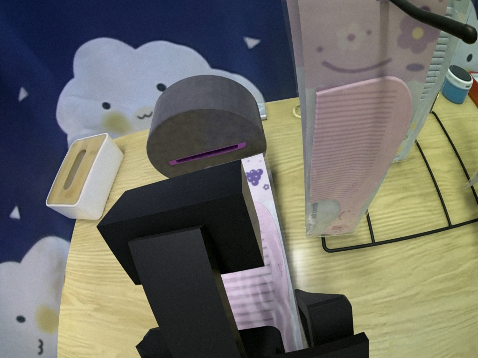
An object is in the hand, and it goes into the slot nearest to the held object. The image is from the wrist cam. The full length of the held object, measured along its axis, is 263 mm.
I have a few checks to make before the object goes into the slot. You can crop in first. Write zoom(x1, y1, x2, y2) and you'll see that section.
zoom(120, 70, 380, 330)
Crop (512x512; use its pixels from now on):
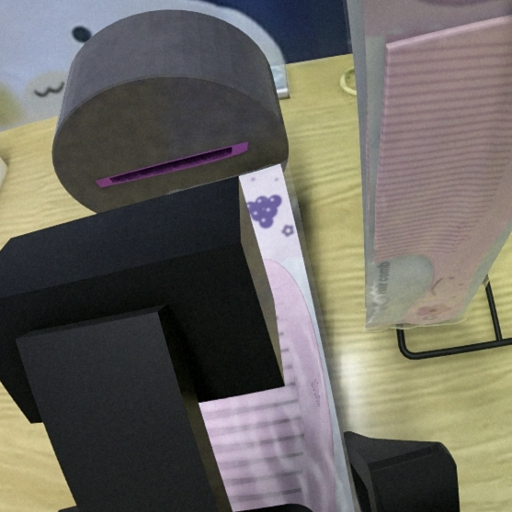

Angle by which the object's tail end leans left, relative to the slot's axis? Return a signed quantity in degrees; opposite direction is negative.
-3

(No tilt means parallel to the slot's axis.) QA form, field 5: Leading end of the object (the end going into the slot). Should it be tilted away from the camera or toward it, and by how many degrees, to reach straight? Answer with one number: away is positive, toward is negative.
3°

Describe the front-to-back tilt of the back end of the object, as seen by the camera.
Leaning away from the camera

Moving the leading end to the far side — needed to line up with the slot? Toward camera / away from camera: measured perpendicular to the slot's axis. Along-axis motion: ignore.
Yes

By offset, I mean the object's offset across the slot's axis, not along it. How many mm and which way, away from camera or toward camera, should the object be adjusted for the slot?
2.0 mm away from the camera.
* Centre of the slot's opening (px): (170, 166)
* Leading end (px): (224, 176)
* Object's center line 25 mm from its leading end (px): (232, 219)
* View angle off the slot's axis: 51°
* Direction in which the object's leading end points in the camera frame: [-0.15, -0.85, 0.50]
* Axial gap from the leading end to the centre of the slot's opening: 10.1 mm
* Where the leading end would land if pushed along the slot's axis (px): (222, 160)
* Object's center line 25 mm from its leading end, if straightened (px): (229, 218)
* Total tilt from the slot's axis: 4°
